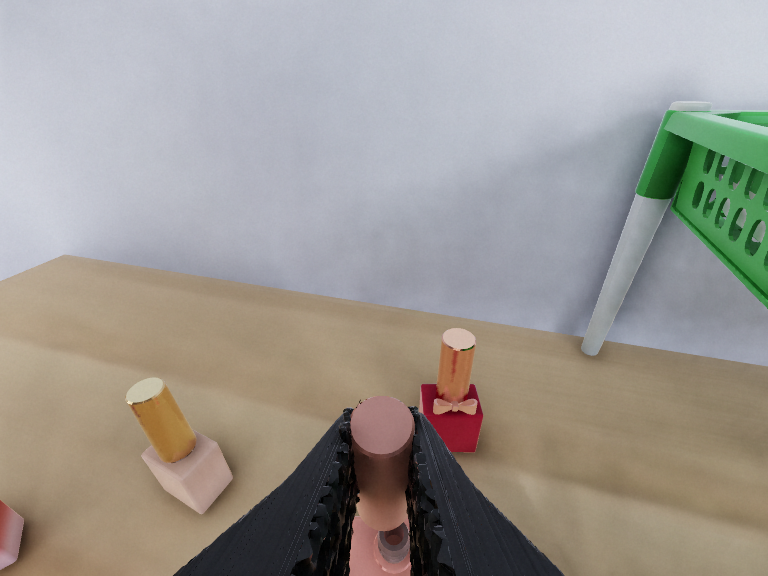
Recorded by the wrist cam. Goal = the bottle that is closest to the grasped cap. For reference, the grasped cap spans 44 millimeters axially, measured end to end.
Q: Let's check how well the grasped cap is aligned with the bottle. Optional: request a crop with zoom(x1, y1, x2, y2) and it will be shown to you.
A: zoom(260, 366, 470, 576)
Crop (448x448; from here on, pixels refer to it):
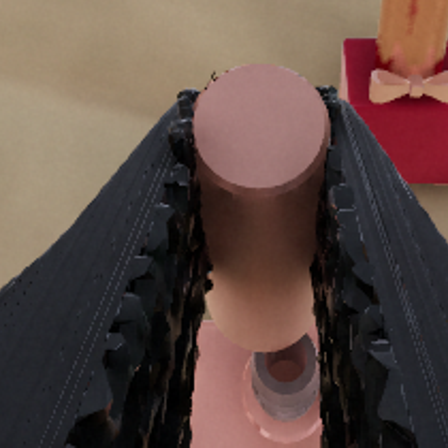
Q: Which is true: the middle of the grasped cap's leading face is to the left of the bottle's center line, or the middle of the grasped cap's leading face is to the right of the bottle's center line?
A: Left
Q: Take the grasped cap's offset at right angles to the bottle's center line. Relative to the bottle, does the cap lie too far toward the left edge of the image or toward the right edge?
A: It lies too far toward the left edge.
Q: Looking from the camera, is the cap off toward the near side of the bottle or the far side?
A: Far side
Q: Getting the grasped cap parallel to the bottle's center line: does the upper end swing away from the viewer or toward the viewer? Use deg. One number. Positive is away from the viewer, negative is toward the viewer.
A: +6
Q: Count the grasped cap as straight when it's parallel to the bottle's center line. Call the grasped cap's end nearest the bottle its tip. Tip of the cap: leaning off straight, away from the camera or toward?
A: Away
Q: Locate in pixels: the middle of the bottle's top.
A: (285, 357)
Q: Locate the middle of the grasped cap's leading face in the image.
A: (264, 281)
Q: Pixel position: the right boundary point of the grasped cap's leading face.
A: (323, 280)
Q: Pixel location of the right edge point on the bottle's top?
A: (317, 357)
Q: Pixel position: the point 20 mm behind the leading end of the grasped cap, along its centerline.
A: (262, 220)
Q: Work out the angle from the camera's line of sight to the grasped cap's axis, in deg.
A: 19
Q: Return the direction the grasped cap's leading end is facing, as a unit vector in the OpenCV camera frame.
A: [0.01, 0.78, 0.62]
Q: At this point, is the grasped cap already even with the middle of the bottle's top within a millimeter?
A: No
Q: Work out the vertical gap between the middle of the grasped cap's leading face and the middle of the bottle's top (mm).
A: 20.5
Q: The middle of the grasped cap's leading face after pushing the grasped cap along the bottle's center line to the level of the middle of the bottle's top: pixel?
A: (266, 346)
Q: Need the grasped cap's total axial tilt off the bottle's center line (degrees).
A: 6
